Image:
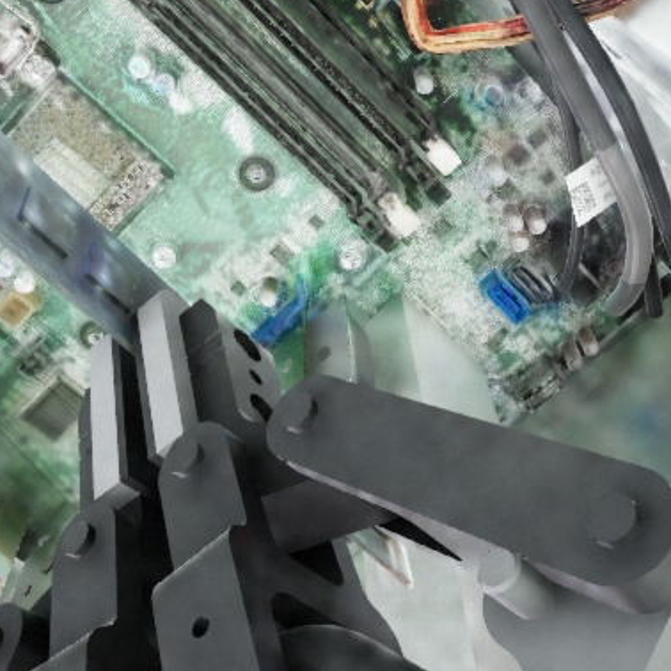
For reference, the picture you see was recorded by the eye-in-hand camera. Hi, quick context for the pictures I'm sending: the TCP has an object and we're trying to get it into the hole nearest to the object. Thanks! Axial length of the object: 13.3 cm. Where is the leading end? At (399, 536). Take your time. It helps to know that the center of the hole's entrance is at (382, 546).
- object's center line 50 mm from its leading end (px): (237, 392)
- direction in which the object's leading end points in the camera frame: [0.60, 0.61, 0.51]
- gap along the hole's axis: 8.7 mm
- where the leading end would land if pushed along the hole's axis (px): (427, 558)
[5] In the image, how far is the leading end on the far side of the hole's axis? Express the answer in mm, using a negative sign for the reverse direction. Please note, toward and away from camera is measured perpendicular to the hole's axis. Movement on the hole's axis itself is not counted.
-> -18.9
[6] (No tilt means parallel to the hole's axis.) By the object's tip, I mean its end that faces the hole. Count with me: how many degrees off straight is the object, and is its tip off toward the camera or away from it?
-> 8 degrees, away from the camera.
